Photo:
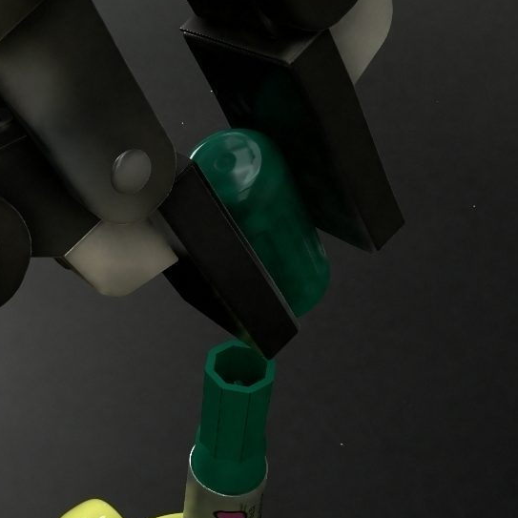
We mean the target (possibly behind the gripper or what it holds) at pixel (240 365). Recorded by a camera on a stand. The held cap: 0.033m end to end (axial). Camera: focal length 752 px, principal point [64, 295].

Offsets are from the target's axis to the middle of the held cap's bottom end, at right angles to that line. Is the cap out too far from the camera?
Yes
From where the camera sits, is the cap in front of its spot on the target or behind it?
behind
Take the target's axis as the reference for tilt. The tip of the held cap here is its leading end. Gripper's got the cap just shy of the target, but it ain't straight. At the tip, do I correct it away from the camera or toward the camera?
Toward
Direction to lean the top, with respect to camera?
Away from the camera.
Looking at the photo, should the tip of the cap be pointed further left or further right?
It should be pointed further left.
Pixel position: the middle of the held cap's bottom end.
[277, 278]
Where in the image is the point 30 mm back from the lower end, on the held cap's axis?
[230, 177]
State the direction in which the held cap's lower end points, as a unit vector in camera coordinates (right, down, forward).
[0.44, 0.44, 0.78]
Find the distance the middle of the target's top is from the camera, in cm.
14.2 cm
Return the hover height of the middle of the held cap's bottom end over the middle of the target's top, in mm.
18.5 mm
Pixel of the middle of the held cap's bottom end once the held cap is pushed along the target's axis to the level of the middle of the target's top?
[265, 351]
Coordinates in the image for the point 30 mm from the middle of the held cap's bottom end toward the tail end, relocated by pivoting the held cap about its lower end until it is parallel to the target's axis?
[301, 121]
